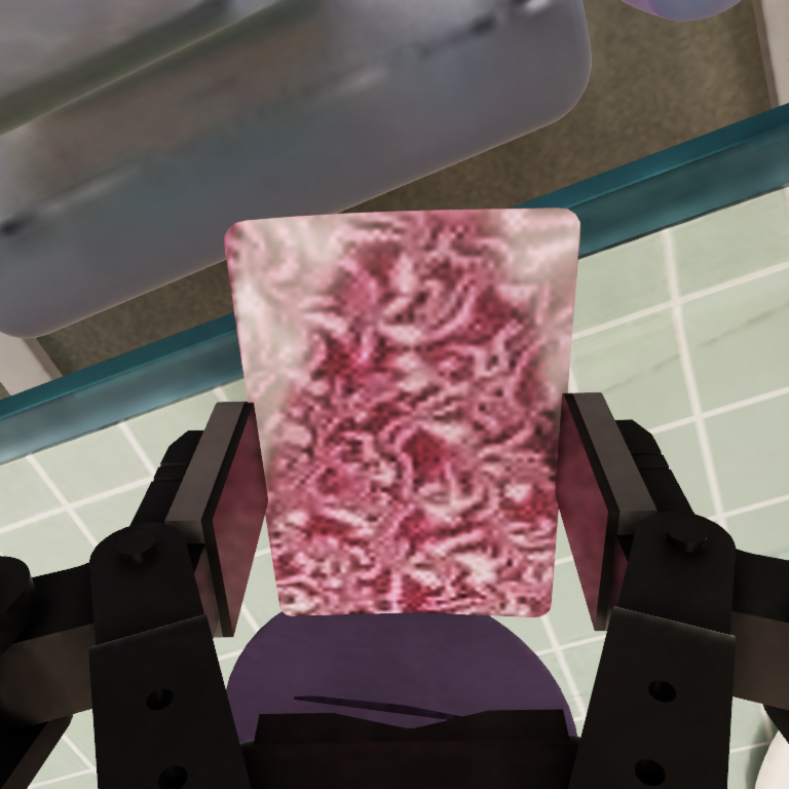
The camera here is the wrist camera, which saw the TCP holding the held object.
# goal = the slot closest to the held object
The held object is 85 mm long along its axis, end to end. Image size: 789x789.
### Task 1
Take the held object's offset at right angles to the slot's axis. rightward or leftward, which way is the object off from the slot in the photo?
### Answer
leftward
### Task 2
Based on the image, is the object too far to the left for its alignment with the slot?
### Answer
Yes
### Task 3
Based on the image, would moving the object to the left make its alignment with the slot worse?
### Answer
Yes
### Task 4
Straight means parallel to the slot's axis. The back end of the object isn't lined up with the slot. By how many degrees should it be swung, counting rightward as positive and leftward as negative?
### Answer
+11°
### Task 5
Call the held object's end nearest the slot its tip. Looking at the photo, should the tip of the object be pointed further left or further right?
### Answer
It should be pointed further left.
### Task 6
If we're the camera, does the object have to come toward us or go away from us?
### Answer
away from us
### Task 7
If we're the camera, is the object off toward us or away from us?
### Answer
toward us
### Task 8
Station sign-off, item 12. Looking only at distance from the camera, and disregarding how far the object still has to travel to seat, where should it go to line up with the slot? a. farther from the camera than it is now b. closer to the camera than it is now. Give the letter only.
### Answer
a
